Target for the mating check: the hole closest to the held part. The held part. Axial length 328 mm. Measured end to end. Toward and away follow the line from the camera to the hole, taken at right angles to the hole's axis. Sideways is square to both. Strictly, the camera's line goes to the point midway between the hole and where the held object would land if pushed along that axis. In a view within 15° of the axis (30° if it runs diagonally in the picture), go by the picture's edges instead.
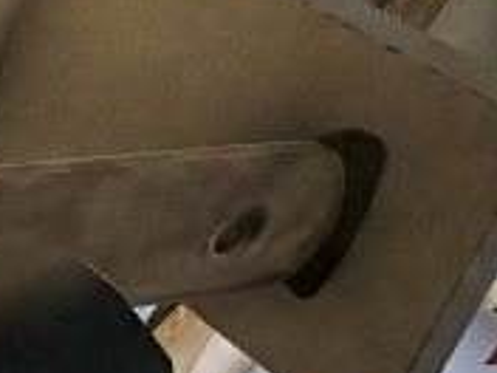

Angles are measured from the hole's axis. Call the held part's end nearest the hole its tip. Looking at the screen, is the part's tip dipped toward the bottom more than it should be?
Yes

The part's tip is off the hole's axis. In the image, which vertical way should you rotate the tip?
Up

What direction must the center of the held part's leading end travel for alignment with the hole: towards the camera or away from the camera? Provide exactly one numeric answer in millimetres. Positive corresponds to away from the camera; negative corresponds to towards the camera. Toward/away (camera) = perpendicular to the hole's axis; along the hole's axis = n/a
0.6

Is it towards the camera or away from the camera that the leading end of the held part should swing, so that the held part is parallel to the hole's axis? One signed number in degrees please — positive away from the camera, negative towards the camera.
6

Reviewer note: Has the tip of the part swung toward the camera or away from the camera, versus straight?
The tip has swung 6° toward the camera.

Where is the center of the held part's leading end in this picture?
[311, 207]

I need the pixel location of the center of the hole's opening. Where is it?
[318, 207]

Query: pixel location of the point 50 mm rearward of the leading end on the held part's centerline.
[79, 229]

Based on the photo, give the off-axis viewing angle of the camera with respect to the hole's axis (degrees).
31 degrees

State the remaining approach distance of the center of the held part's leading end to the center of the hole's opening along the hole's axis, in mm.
2.9 mm

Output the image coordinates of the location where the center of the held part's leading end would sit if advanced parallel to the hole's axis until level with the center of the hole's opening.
[320, 204]

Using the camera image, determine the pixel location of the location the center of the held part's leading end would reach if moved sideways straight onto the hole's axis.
[309, 210]
